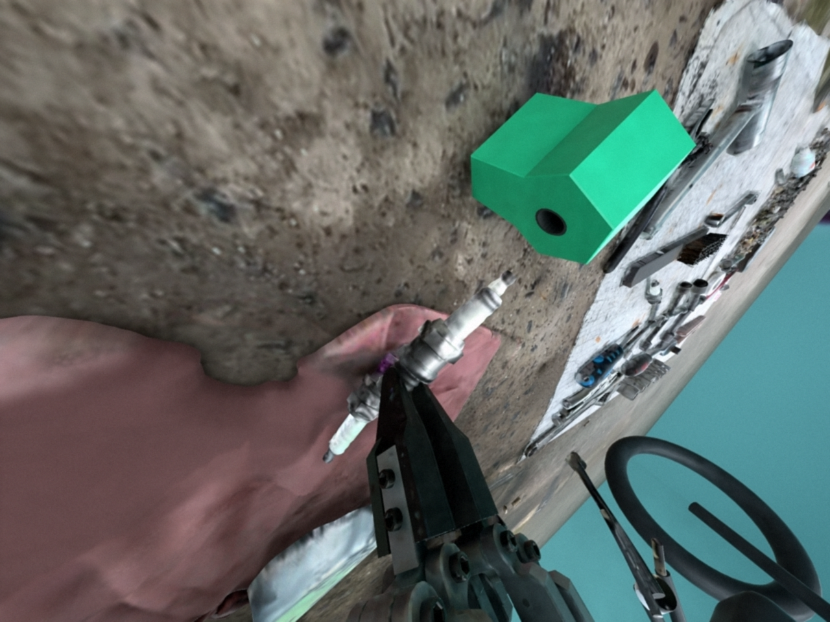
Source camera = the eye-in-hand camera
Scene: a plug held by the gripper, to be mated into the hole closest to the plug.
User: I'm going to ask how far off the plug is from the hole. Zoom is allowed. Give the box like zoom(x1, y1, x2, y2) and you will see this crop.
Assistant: zoom(390, 170, 650, 430)
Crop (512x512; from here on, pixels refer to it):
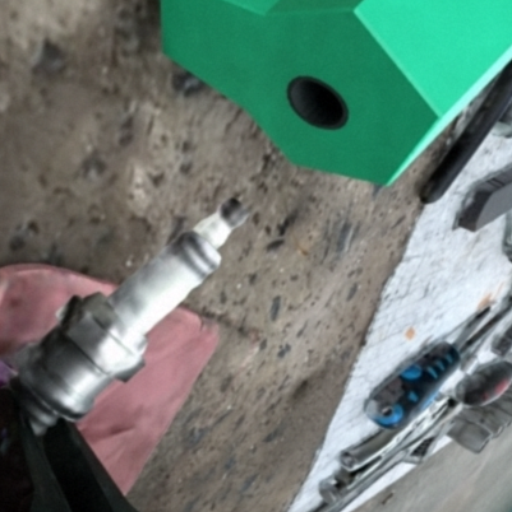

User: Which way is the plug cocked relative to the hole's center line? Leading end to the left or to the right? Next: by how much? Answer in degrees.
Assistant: 0°

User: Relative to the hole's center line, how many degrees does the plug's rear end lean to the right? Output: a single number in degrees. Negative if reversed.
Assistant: 0

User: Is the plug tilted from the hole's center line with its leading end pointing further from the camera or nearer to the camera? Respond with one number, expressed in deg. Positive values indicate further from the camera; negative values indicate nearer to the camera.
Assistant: -11

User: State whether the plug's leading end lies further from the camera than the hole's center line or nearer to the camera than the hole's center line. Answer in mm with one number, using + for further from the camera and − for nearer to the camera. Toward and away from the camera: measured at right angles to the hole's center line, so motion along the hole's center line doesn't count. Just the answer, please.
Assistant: -6

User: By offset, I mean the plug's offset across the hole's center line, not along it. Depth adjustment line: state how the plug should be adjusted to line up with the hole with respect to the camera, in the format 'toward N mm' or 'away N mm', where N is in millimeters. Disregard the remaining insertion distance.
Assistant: away 6 mm

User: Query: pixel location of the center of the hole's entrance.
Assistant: (316, 103)

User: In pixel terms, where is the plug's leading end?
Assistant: (239, 205)

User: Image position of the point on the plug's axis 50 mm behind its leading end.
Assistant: (77, 365)

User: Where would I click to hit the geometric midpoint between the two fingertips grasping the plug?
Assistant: (22, 396)

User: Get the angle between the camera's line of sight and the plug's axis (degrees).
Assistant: 77°

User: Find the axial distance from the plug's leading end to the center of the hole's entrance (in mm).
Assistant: 33 mm

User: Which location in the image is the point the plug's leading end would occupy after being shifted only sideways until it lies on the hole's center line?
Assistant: (218, 202)

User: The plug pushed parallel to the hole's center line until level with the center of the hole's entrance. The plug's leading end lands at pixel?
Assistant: (343, 100)
